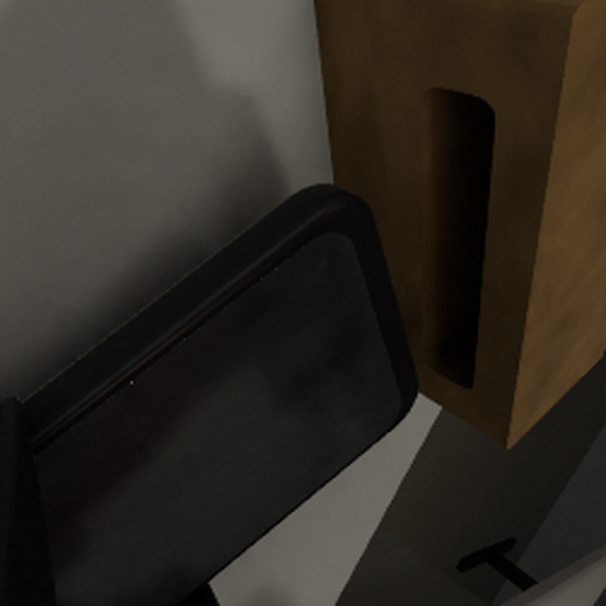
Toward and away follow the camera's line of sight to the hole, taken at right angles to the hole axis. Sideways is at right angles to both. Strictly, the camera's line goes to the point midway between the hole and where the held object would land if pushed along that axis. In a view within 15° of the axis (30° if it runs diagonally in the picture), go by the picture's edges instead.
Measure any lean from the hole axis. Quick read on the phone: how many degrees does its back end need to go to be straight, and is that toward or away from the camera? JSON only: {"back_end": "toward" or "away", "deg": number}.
{"back_end": "toward", "deg": 12}

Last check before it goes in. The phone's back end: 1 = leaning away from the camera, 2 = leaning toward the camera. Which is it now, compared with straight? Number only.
1

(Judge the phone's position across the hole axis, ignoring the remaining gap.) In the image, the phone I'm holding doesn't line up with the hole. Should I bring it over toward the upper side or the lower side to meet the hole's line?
lower
